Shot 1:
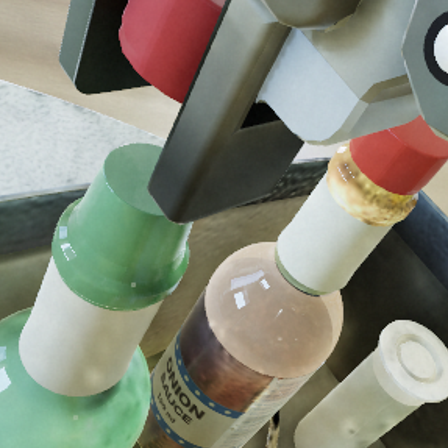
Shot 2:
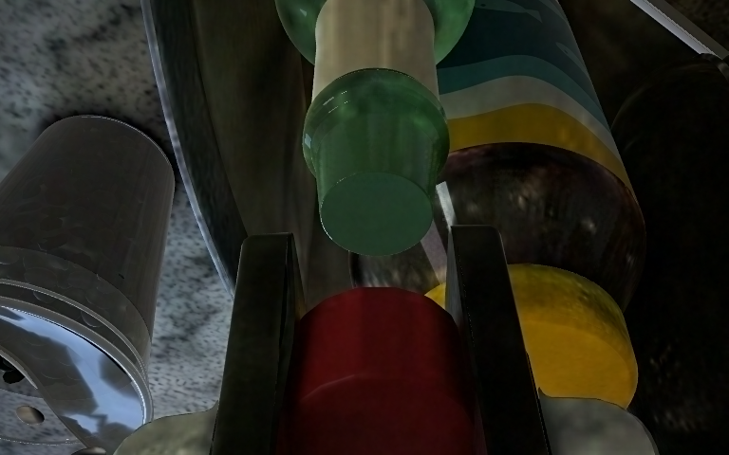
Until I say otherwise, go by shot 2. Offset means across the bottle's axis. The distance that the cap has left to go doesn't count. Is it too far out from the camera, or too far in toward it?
Too far out from the camera, 1.9 mm.

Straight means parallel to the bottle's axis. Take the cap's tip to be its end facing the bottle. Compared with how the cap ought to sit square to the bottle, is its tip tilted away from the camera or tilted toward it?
Away from the camera
